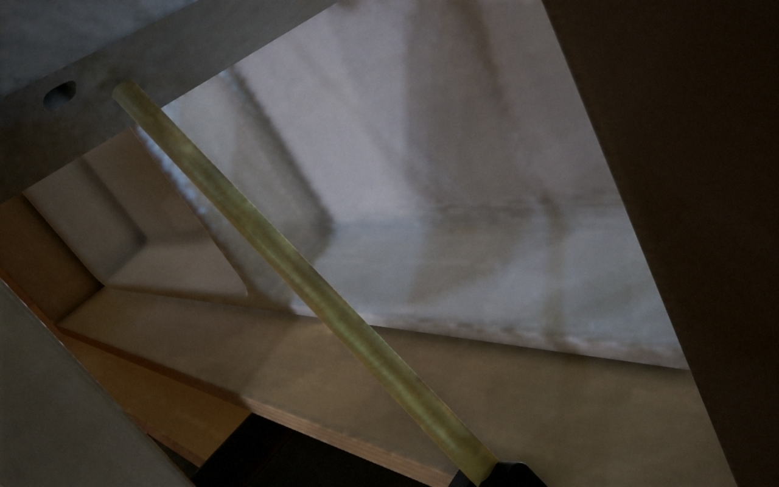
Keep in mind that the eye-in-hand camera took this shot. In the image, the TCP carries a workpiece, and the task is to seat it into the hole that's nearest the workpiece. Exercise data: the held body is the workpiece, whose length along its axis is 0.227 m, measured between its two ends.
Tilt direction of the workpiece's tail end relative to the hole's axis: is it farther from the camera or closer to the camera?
farther
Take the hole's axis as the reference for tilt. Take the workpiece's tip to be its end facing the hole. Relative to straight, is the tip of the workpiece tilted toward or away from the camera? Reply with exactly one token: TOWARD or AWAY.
TOWARD
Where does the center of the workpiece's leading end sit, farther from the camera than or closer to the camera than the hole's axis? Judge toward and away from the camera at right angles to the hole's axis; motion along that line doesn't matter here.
farther
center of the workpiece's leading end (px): (122, 87)
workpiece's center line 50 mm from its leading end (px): (326, 302)
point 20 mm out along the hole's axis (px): (153, 190)
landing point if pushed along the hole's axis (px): (114, 80)
